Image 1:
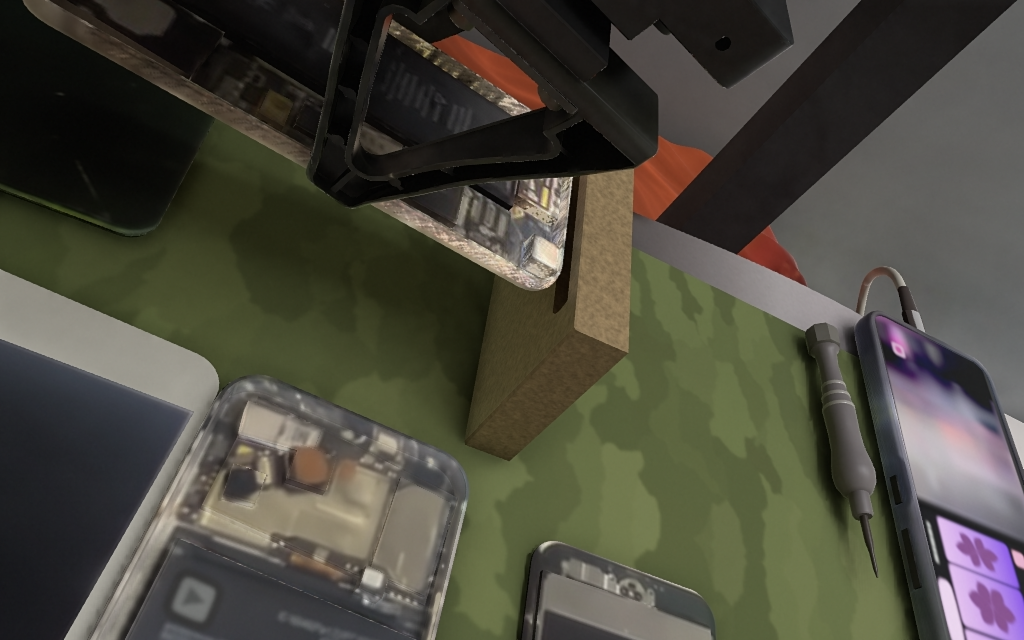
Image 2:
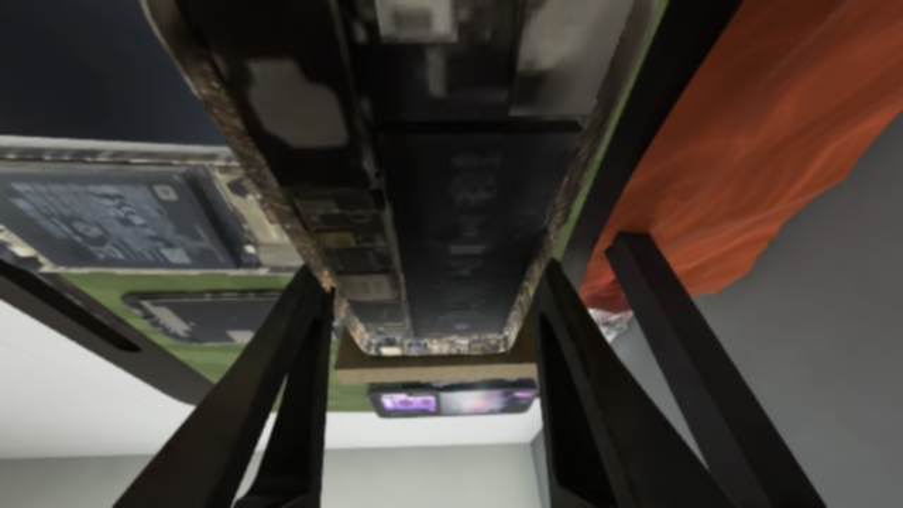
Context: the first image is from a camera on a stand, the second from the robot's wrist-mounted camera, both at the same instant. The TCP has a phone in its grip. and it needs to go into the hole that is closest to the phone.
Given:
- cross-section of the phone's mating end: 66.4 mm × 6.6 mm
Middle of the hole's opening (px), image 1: (568,223)
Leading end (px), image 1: (564,216)
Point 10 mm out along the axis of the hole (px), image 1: (538,209)
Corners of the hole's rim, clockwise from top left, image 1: (583,142), (567,301), (551,318), (570,160)
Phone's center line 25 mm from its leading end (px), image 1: (492,172)
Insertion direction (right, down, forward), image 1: [0.88, 0.38, 0.28]
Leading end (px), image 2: (437,348)
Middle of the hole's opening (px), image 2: (437,347)
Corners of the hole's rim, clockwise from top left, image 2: (366,341), (508,337), (511,353), (363,358)
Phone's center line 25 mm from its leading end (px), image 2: (435,326)
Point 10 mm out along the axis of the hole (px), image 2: (436,337)
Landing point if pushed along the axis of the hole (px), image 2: (437,351)
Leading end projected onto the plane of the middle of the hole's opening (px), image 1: (571,219)
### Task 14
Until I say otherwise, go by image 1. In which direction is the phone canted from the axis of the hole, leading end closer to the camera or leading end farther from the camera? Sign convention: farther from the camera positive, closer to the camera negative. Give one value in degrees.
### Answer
+4
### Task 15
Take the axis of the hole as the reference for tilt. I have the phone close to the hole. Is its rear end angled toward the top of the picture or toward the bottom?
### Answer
Top
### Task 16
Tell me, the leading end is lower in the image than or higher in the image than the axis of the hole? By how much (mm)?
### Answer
1.3 mm higher
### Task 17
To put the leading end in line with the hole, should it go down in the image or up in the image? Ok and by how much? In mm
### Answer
1.3 mm down
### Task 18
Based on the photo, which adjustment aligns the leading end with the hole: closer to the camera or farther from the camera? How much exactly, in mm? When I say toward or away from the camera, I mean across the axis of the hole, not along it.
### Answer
0.9 mm farther
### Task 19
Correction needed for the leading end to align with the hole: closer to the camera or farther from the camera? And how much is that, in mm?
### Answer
0.9 mm farther
